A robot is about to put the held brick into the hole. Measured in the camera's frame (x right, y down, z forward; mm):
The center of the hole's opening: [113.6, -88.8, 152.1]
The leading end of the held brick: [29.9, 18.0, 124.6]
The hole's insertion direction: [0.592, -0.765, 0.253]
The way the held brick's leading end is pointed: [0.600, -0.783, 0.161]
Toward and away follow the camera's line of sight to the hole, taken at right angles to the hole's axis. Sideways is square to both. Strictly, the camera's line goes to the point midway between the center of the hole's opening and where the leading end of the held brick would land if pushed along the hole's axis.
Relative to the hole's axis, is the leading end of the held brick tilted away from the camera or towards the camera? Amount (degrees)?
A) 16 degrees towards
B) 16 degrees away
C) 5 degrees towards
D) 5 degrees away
C
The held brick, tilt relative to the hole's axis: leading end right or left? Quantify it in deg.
right, 1 degree
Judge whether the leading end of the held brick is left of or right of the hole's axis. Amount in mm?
left, 3.1 mm
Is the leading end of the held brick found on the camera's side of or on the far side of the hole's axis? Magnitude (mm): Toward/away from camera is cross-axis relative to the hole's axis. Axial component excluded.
far side, 7.1 mm
